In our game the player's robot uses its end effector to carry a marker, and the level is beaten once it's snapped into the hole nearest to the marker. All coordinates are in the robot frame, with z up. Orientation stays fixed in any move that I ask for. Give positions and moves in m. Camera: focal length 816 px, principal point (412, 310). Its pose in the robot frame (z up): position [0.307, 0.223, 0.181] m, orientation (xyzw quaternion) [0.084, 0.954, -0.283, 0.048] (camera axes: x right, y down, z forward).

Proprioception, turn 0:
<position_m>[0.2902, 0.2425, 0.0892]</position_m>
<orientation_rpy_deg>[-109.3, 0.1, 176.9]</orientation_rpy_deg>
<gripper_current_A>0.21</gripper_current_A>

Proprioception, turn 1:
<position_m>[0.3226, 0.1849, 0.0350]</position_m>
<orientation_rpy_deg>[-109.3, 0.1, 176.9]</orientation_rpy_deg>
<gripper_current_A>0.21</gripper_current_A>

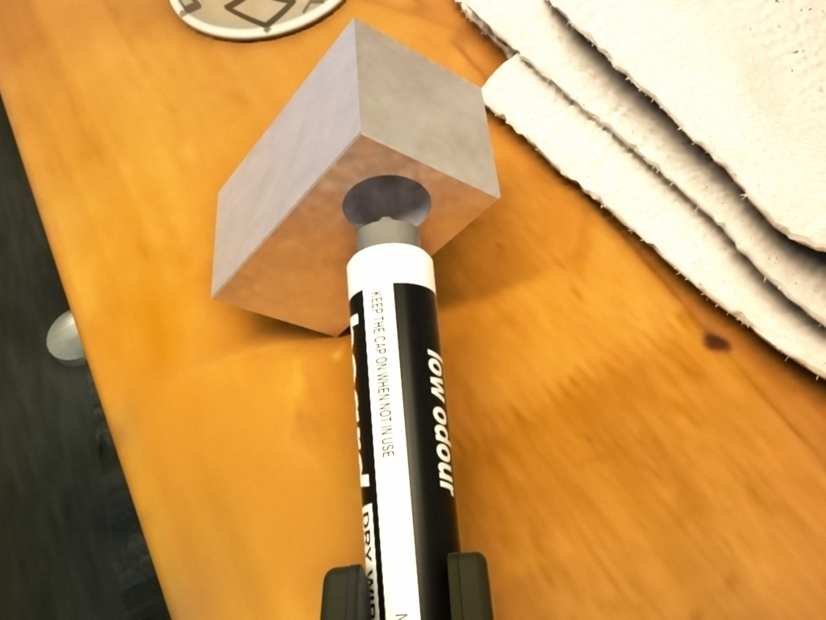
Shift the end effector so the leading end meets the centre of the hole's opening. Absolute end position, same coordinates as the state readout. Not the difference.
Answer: [0.3218, 0.1846, 0.0381]

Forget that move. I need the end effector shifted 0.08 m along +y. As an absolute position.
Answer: [0.3226, 0.2649, 0.0350]
